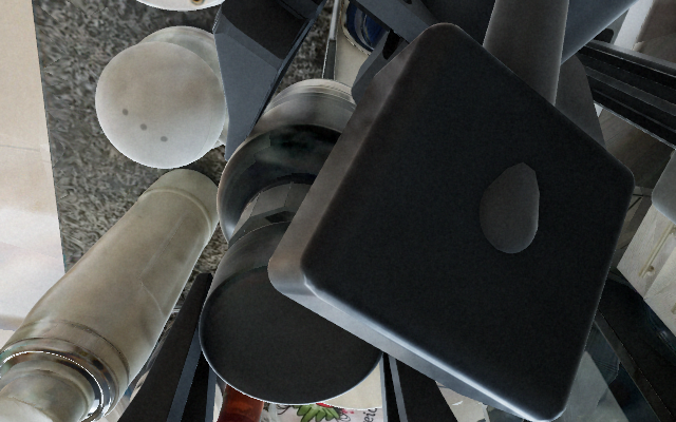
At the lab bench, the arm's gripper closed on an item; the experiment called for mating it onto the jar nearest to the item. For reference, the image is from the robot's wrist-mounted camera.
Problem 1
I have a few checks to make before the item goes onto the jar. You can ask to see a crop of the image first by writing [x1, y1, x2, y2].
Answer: [190, 140, 440, 390]
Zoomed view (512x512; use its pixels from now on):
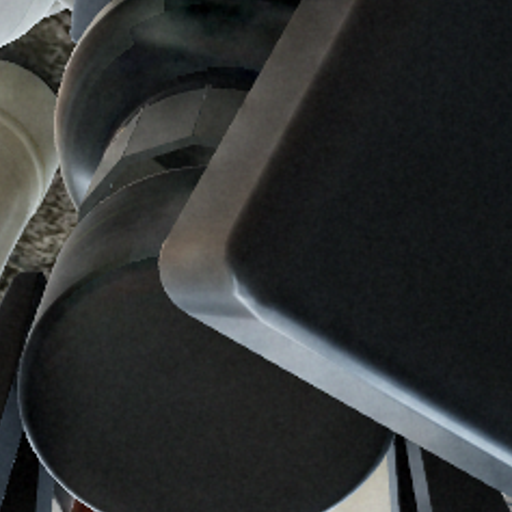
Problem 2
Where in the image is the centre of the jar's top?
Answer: (213, 261)
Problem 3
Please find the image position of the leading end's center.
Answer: (220, 309)
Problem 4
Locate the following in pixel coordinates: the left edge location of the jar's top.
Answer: (73, 238)
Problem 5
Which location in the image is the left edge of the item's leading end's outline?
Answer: (49, 286)
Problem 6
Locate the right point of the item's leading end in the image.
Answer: (385, 330)
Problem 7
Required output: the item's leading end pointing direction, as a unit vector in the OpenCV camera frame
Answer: [-0.03, -0.46, 0.89]
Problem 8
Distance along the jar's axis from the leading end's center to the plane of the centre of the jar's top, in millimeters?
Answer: 8.7 mm
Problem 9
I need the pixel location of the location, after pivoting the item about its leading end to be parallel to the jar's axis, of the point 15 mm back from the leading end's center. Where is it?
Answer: (208, 384)
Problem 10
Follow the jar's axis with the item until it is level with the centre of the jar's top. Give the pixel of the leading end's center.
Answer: (226, 272)
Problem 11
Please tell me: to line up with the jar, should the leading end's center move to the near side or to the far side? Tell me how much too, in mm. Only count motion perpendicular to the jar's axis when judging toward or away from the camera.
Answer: near side, 1.5 mm
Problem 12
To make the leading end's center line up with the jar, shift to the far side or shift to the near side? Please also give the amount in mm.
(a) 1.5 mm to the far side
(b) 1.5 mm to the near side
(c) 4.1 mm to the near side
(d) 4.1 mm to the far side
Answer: b
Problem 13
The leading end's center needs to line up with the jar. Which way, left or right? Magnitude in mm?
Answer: left, 2.3 mm
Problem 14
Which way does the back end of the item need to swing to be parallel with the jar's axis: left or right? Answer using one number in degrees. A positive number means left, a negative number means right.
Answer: 3
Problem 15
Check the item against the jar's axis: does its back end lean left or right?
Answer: right
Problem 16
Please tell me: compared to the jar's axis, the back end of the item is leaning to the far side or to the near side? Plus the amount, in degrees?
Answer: near side, 1°
